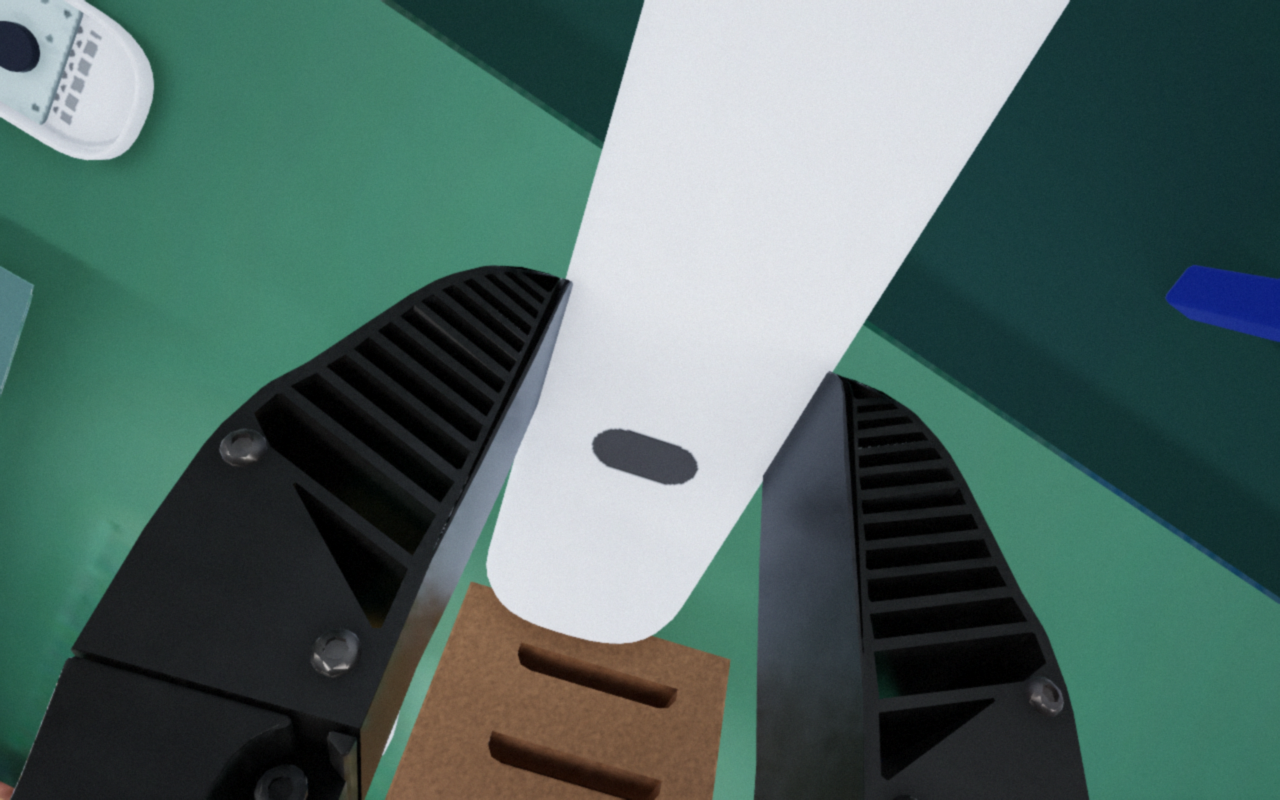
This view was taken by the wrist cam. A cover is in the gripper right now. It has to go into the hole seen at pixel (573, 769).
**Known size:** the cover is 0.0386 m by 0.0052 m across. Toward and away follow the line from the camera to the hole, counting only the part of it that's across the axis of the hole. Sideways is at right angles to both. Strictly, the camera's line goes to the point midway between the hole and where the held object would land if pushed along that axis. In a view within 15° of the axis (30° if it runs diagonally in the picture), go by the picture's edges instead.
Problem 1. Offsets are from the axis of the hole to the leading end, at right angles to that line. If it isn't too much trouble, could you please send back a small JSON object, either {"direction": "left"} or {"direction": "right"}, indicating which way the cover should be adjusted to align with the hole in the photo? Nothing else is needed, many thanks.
{"direction": "right"}
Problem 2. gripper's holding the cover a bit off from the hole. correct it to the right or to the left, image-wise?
to the right
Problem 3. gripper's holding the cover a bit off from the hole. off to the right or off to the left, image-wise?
to the left
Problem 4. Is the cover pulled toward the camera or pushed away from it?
pushed
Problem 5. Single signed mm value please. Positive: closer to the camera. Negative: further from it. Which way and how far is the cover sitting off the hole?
-16
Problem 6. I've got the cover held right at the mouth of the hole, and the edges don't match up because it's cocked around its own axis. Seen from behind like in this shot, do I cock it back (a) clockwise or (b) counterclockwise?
a
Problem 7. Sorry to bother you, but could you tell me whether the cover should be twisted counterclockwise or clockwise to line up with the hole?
Clockwise
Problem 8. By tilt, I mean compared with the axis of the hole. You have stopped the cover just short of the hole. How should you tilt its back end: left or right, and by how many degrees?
Left, 2°
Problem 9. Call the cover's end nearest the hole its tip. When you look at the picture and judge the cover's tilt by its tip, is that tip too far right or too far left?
The tip is too far left.
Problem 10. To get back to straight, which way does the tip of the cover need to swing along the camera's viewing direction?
Away from the camera
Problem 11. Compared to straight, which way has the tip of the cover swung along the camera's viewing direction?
Toward the camera
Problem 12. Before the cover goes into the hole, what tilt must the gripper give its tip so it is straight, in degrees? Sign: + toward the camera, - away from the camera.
-6°
